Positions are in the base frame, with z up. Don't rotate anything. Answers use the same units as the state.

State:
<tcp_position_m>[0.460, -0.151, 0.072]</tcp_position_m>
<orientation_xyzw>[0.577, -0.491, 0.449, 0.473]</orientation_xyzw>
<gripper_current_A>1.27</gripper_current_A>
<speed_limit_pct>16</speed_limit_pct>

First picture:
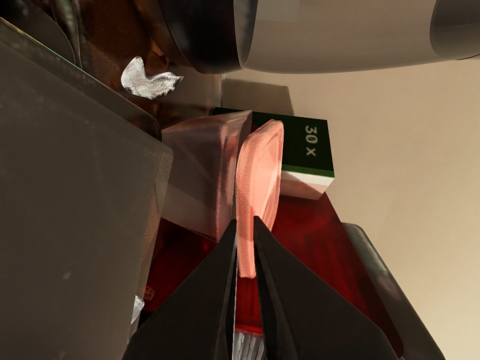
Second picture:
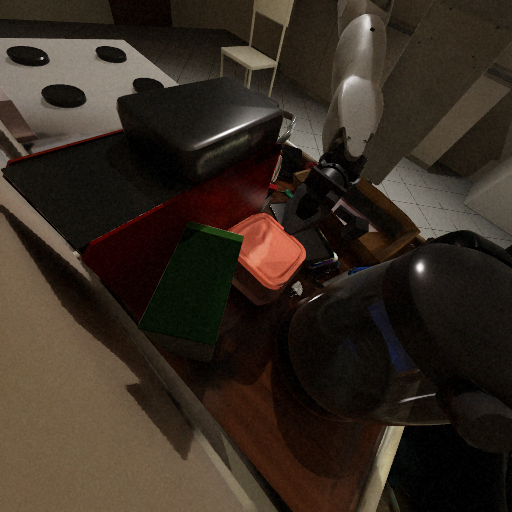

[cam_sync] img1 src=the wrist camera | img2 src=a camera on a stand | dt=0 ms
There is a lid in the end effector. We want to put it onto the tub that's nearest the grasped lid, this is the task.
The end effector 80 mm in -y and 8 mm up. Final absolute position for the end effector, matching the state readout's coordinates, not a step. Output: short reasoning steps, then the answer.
Now at [0.460, -0.151, 0.072]
Move by [0.000, -0.080, 0.008]
x: 0.460 + 0.000 = 0.460
y: -0.151 - 0.080 = -0.231
z: 0.072 + 0.008 = 0.080
Answer: [0.460, -0.231, 0.080]
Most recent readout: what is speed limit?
16%
